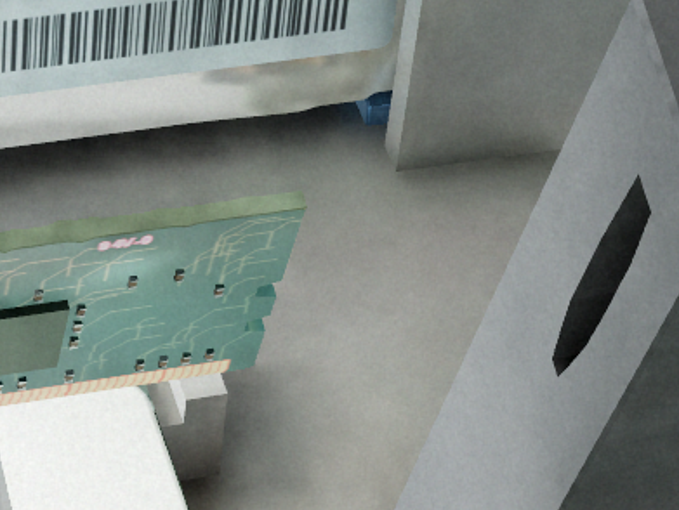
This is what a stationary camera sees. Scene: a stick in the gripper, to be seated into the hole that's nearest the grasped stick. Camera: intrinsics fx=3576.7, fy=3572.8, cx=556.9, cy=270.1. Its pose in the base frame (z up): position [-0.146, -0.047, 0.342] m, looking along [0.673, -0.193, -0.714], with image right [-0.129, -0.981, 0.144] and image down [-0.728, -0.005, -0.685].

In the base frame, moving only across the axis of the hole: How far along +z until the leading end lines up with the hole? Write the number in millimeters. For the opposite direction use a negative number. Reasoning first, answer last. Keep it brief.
Move toward the bottom of the picture ≈ 4.3 mm, along [-0.74, -0.15, -0.66]
Move to the far side ≈ -13.7 mm, along [0.64, 0.13, -0.75]
z: 4.3 × -0.66 + -13.7 × -0.75 = 7.4 mm
So: 7.4
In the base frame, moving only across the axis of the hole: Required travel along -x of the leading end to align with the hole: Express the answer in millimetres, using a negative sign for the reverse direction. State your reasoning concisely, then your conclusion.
Move toward the bottom of the picture ≈ 4.3 mm, along [-0.74, -0.15, -0.66]
Move to the far side ≈ -13.7 mm, along [0.64, 0.13, -0.75]
x: 4.3 × -0.74 + -13.7 × 0.64 = -12.0 mm
So: 12.0
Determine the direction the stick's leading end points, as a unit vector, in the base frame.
[0.19, -0.98, 0.01]
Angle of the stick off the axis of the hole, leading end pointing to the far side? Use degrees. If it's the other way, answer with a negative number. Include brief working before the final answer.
If it were straight, the stick would be seen about 76° from end-on
It's seen about 76° from end-on
Its rear end leans 76 - 76 = 0°
So: 0
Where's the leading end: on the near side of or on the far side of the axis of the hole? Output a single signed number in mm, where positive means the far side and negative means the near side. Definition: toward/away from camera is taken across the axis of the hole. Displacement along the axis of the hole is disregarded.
13.7
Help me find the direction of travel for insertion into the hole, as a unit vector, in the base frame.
[0.20, -0.98, 0.00]
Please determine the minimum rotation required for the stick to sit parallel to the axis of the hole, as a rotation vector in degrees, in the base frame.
[0, 0, 1]
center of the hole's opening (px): (598, 285)
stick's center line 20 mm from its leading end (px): (49, 317)
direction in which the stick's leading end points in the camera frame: [0.94, -0.14, 0.31]
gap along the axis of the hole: 24.2 mm
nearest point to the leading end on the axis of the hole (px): (325, 327)
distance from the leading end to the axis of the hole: 14.3 mm
